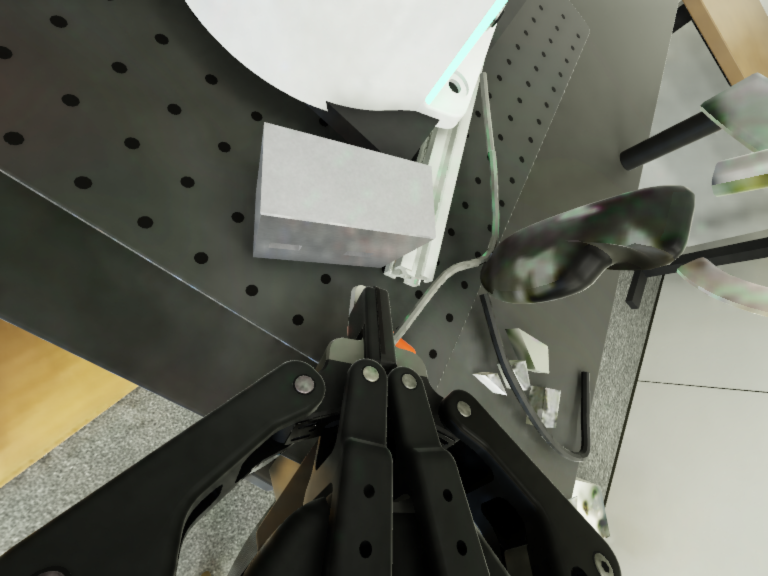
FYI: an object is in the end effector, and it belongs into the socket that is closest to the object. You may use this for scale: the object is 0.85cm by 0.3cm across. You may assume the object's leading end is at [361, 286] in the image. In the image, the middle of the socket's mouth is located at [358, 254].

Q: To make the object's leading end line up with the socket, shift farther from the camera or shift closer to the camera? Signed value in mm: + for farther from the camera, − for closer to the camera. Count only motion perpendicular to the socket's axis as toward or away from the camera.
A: 0.7

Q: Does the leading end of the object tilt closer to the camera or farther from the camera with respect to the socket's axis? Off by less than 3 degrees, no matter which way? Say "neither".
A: farther

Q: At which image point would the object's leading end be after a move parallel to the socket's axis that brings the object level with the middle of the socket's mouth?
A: [360, 253]

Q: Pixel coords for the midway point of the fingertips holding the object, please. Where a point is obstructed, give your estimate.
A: [367, 301]

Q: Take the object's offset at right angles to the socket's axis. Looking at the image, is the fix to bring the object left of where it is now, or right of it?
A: The fix is to bring it left.

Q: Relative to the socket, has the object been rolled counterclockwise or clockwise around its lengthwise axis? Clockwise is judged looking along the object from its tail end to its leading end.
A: clockwise

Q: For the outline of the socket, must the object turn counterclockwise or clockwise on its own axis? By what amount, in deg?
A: counterclockwise, 19 degrees

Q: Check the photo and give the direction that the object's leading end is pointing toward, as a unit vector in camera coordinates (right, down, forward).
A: [0.07, -0.94, 0.33]

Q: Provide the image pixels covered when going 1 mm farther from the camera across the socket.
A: 0.6

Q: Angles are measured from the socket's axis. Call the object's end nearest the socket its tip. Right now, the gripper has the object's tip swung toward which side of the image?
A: Right
